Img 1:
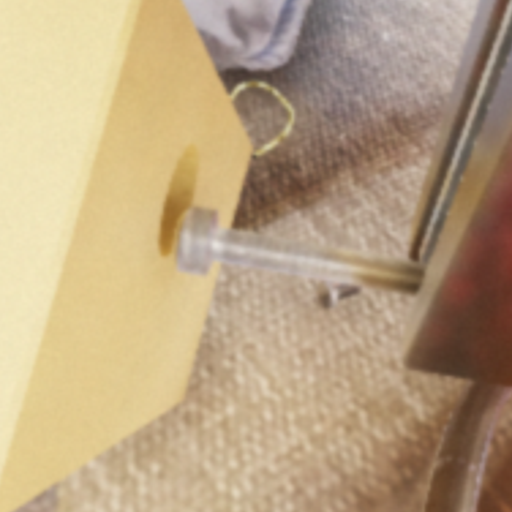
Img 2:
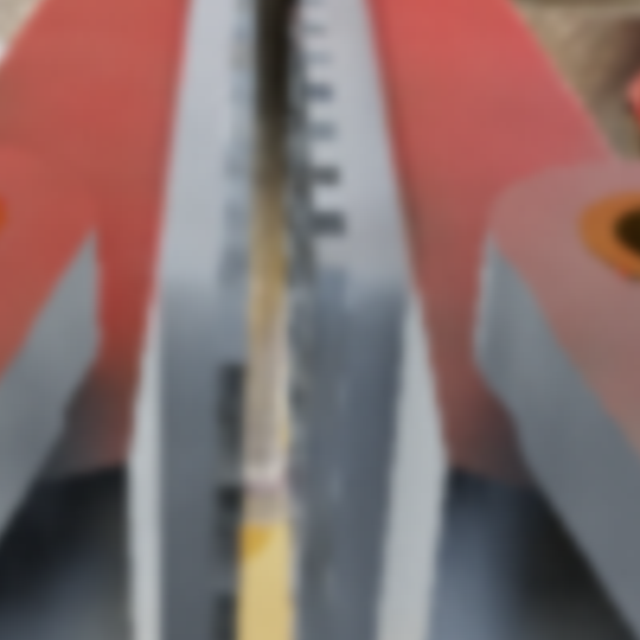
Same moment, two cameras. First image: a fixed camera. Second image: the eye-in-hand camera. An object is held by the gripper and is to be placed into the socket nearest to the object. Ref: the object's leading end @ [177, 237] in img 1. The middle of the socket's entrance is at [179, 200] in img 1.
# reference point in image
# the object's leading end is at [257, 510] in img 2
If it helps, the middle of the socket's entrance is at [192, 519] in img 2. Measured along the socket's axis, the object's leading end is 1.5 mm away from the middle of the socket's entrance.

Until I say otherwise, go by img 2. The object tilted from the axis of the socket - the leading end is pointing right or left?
right

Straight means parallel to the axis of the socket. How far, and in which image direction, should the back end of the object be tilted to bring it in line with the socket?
6° to the right
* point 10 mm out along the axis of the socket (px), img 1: [266, 223]
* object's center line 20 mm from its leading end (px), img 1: [365, 270]
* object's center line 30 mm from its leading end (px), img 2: [269, 139]
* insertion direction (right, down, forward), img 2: [-0.12, 0.86, 0.50]
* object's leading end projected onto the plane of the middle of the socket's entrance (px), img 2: [254, 526]
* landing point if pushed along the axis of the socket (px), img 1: [164, 233]
